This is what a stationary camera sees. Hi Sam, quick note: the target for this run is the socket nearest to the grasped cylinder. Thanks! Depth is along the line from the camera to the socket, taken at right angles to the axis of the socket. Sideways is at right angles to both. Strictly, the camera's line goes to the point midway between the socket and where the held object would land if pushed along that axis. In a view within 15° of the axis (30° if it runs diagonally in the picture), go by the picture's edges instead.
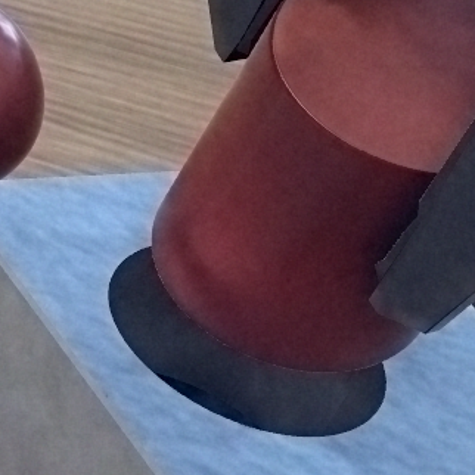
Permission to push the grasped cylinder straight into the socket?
No. Tilt the grasped cylinder's rear end 11° farther from the camera, pivoting on its leading end. Shift the grasped cylinder 7.0 mm closer to the camera. Then push it straight in.

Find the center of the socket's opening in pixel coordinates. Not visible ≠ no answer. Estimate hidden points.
(248, 337)

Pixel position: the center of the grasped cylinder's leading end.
(291, 267)

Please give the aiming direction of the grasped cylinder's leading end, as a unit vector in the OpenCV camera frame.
[-0.36, 0.63, 0.69]

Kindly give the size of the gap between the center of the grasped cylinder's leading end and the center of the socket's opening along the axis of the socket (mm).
8.3 mm

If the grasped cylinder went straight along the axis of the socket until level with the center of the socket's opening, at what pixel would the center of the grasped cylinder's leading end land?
(262, 313)

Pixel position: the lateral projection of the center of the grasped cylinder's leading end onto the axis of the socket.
(278, 291)

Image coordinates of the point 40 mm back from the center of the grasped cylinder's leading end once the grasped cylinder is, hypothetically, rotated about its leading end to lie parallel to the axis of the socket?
(437, 38)

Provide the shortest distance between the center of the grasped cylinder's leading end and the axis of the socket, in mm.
7.0 mm
